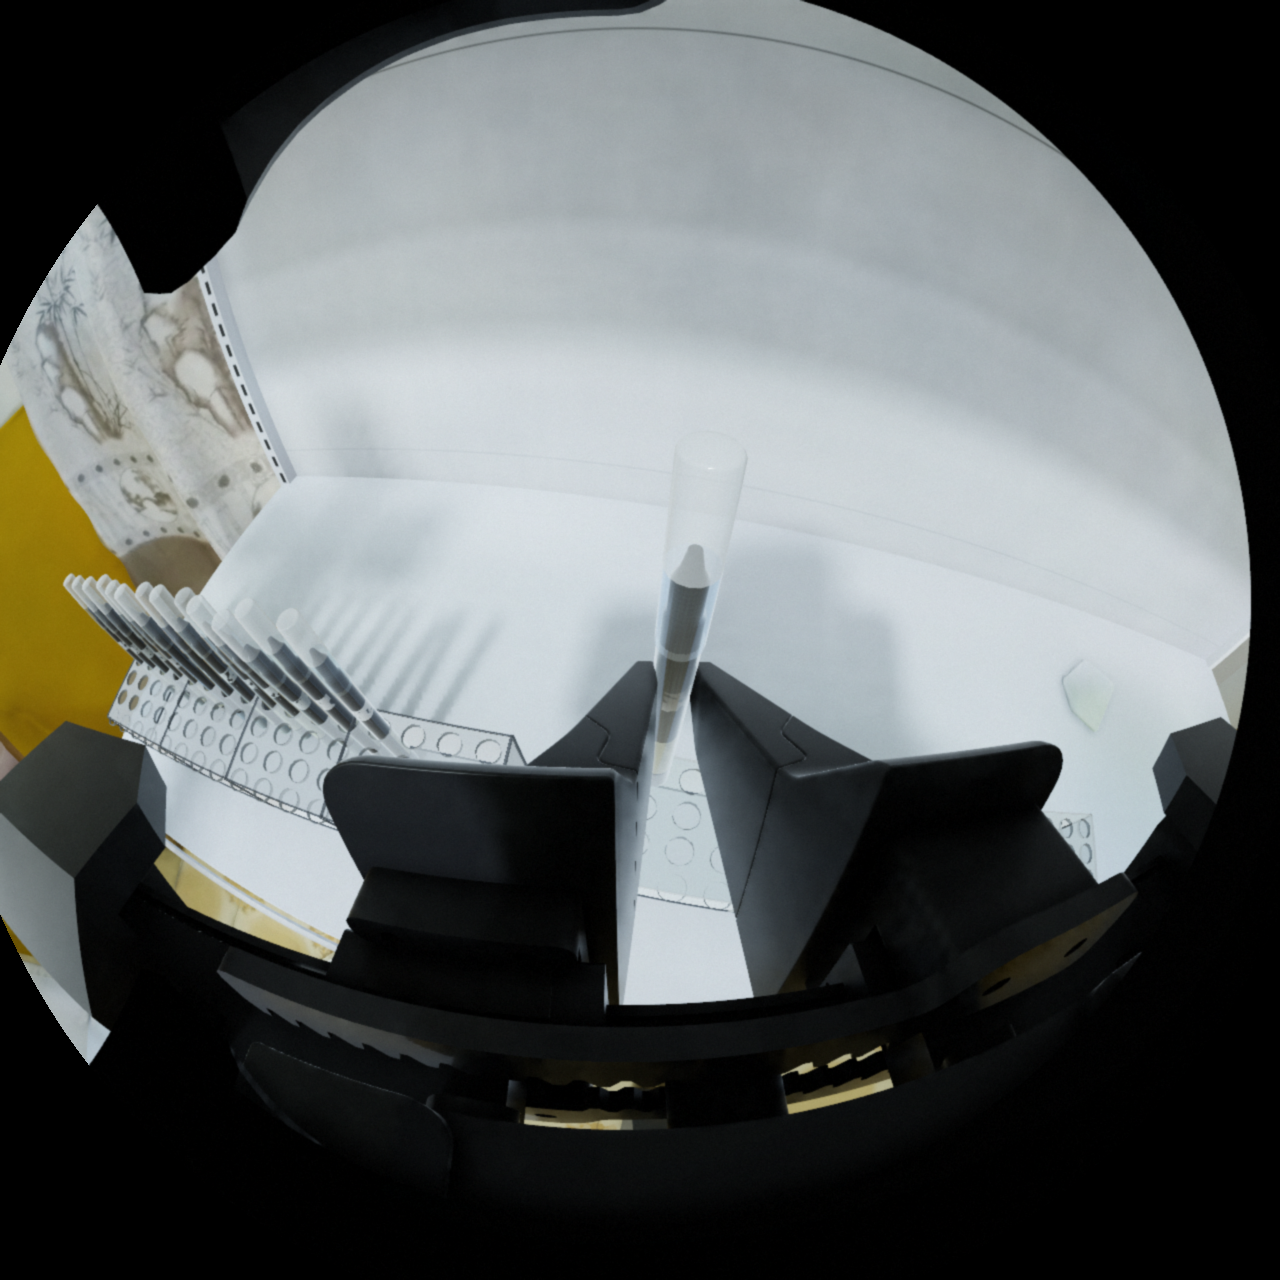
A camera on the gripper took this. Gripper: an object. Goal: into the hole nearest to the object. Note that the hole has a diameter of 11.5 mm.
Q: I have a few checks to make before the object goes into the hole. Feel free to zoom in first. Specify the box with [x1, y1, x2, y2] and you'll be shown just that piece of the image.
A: [610, 730, 740, 860]
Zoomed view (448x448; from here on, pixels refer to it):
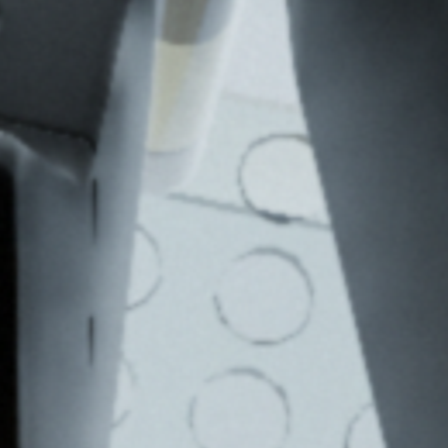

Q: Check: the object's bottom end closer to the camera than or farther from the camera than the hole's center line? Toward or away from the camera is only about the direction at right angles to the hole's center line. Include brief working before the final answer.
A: Bottom at (155, 153), hole at (112, 263)
Gap along the axis ≈ 30.2 mm
Pushed straight in, it lands at (138, 229)
Its miss has a component of 38.0 px farther from the camera
Scale that way ≈ 7.88 px/mm
Offset = 38.0 / 7.88 = 4.8 mm
Final answer: farther

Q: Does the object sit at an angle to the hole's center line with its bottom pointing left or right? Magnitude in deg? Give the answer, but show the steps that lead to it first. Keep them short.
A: Bottom at (155, 153)
30 mm back along its center line: (175, 48)
If it were straight, that would be at (179, 47)
The difference has a component of 3.5 px left
At about 11.38 px/mm, that's 3.5 / 11.38 = 0.3 mm
Its top leans asin(0.3 / 30) = 1° that way, so its bottom points right
Final answer: 1 degree right

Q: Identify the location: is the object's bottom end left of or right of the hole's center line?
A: right

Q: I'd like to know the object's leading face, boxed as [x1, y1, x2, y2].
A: [110, 111, 200, 196]

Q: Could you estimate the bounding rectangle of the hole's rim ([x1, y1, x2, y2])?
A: [64, 217, 160, 309]

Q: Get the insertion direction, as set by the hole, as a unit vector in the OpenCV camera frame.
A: [-0.04, 0.56, 0.83]

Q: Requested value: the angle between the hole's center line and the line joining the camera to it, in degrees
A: 15

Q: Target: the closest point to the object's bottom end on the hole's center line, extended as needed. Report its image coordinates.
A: (125, 192)
